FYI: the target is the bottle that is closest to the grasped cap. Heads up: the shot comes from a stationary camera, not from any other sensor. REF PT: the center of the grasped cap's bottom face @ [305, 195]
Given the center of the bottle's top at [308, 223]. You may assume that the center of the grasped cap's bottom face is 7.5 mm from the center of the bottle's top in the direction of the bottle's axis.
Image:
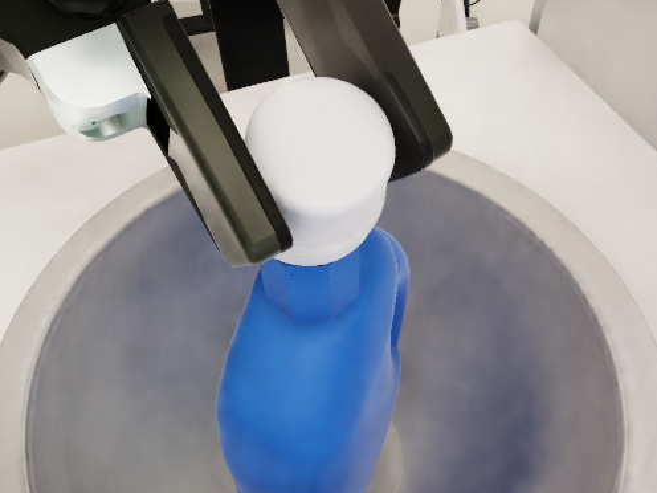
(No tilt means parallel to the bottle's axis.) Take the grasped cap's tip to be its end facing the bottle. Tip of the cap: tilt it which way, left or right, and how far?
7° to the right
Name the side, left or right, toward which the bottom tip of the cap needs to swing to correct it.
right
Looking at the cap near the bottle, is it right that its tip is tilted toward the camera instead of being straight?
No
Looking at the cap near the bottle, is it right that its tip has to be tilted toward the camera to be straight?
Yes
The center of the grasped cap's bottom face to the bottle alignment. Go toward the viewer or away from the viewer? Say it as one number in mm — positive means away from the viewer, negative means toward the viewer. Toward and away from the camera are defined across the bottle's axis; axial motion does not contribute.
-0.1
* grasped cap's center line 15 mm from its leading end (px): [315, 162]
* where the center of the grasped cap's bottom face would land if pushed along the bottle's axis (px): [307, 223]
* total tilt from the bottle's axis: 24°
